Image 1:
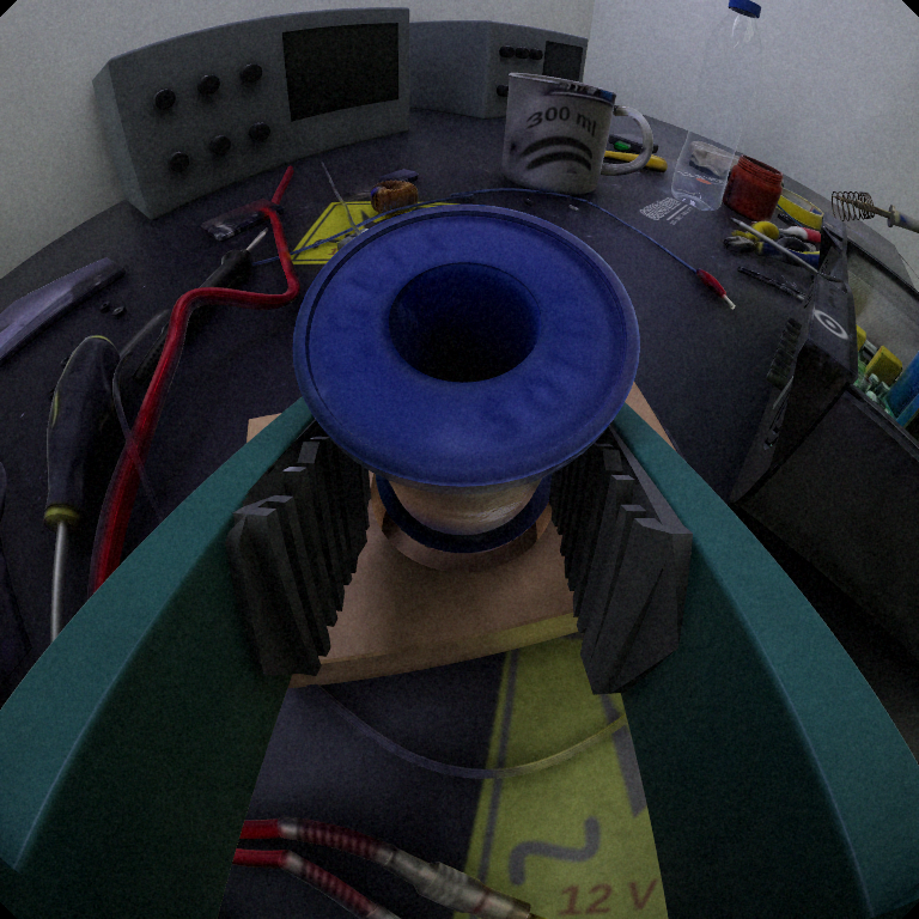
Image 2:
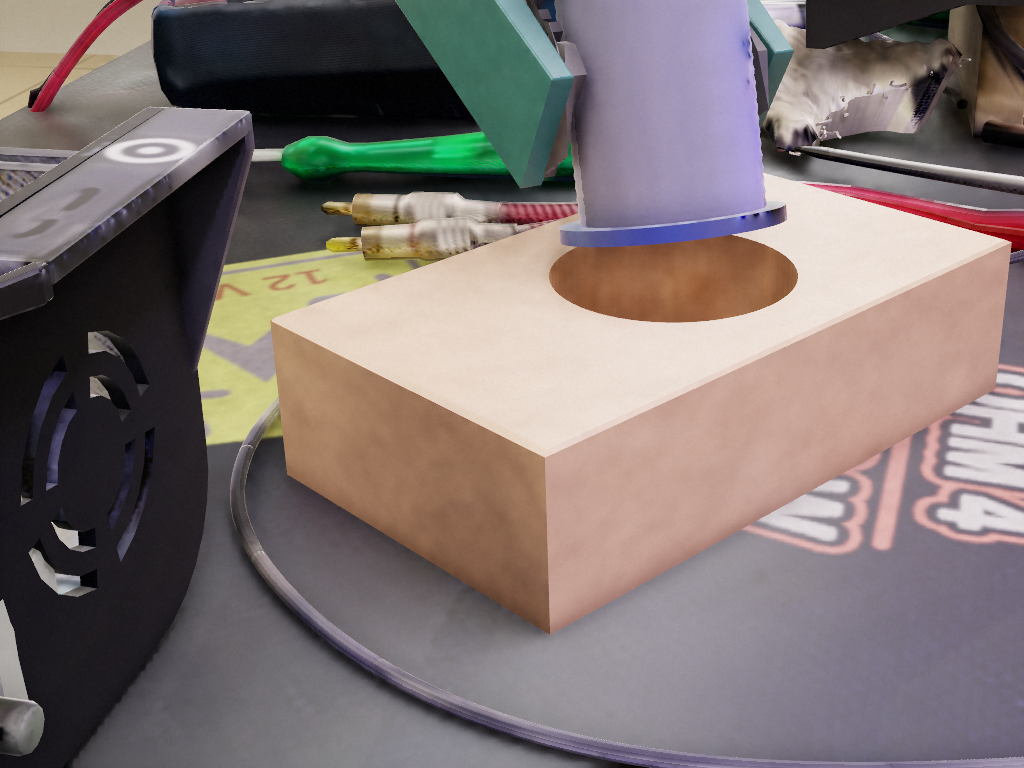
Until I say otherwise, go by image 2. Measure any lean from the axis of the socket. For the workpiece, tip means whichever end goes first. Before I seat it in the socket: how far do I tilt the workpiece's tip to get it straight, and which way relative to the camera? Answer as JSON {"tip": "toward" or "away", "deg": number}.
{"tip": "away", "deg": 14}
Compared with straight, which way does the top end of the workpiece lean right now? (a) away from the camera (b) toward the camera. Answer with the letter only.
a
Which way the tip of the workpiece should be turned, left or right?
It should be turned to the left.
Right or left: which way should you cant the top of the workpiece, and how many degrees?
Right, 6 degrees
